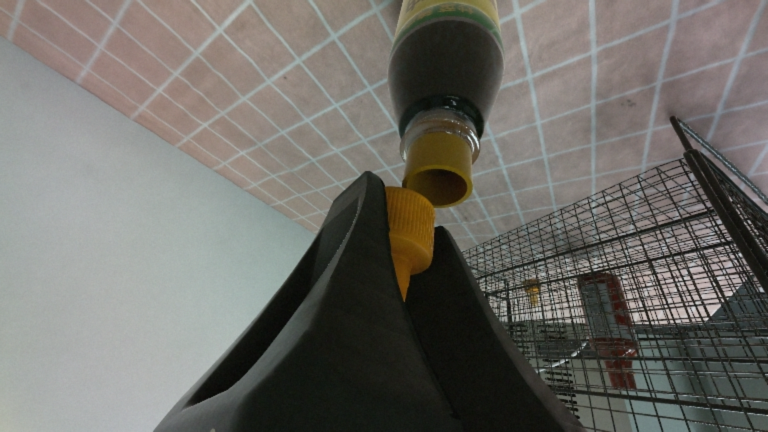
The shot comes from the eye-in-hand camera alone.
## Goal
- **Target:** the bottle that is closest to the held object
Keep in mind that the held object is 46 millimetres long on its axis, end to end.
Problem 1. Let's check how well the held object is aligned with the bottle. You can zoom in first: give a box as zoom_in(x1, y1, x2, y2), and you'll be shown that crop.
zoom_in(310, 130, 510, 330)
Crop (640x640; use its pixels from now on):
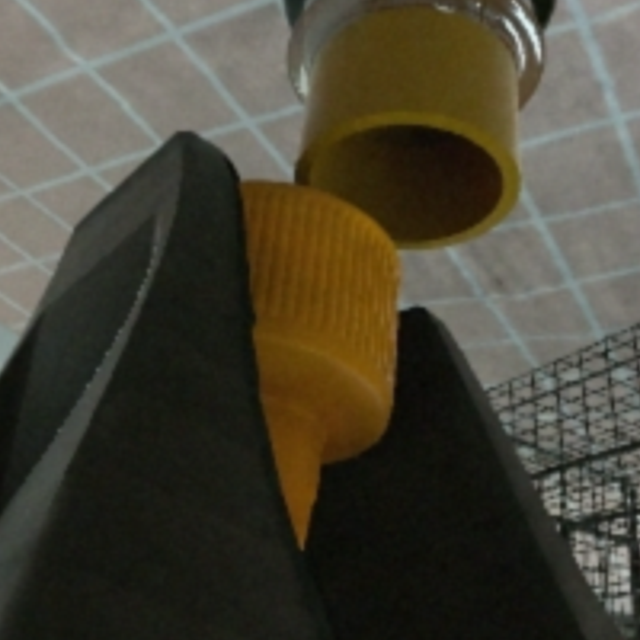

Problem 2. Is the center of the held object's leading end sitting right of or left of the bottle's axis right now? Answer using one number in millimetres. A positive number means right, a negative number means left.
-15

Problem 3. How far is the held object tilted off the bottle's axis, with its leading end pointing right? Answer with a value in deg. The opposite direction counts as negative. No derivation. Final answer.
-1

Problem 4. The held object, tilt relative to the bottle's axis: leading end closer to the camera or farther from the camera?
farther

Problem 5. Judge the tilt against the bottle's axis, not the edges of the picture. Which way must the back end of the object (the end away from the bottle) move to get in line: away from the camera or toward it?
Away from the camera

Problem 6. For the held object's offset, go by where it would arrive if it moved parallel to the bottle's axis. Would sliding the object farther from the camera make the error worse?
Yes

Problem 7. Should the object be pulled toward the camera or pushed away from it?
pulled
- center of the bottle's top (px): (404, 188)
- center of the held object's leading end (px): (270, 267)
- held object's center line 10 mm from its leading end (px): (261, 336)
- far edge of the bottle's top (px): (391, 250)
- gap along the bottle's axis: 6 mm
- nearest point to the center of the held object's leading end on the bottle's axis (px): (401, 235)
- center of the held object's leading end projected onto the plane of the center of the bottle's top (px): (277, 223)
